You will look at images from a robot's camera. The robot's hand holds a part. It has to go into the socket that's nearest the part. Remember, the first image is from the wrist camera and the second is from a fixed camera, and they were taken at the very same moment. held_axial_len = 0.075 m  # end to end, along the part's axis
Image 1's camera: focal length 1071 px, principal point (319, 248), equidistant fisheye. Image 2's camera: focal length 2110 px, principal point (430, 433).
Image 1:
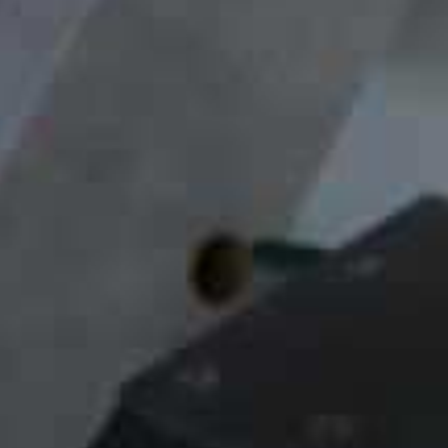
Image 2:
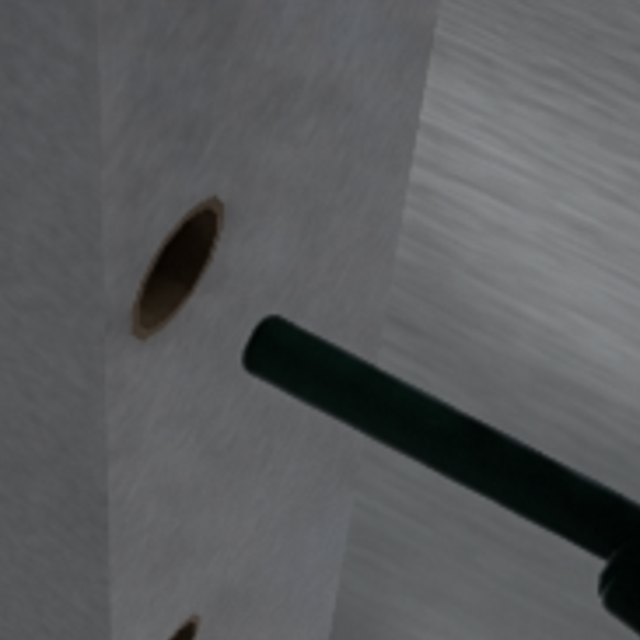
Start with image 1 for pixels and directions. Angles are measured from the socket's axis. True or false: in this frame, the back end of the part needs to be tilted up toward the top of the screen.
False
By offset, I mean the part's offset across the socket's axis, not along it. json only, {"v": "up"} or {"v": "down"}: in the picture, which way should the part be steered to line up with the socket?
{"v": "down"}
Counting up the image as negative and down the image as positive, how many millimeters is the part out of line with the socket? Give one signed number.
-3.8 mm
